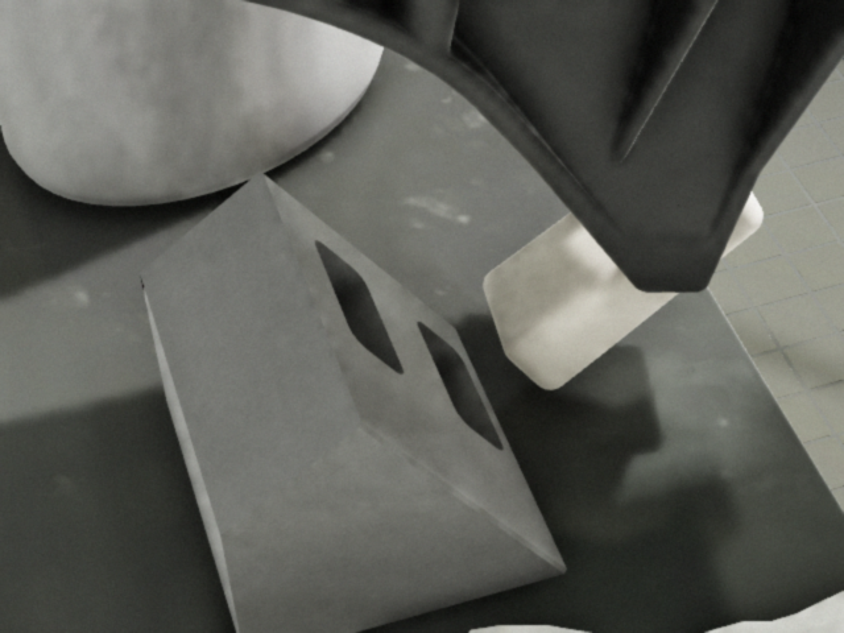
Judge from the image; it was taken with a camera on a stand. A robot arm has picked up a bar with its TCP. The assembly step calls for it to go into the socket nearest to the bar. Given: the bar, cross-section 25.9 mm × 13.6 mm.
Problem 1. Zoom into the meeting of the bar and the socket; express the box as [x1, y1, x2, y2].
[340, 210, 630, 500]
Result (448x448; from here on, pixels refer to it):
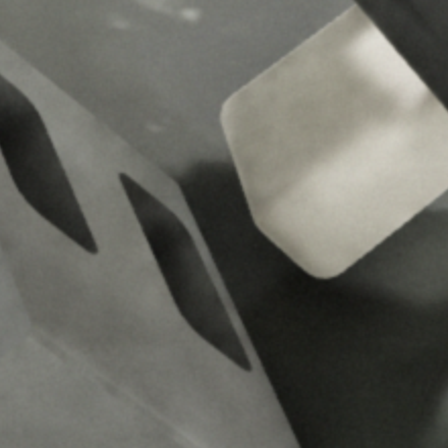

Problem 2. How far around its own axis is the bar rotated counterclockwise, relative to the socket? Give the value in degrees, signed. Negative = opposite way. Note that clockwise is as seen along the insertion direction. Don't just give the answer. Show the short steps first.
Across its leading end, its midline runs from [227, 165] to [295, 232]
Matched to the socket, that would run from [230, 173] to [292, 224]
So it's rolled about 13° clockwise
=> -13

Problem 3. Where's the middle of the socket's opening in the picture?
[184, 271]

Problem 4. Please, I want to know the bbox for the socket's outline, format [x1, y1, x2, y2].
[112, 163, 258, 381]

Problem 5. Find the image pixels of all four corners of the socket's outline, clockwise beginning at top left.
[112, 163], [184, 221], [258, 381], [184, 325]

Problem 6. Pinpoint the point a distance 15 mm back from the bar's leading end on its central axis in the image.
[366, 117]

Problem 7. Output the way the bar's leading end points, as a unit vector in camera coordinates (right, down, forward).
[-0.76, 0.60, 0.24]

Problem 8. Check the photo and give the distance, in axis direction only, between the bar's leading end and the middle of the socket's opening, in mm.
11.5

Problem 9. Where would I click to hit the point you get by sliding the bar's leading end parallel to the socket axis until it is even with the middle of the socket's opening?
[182, 260]
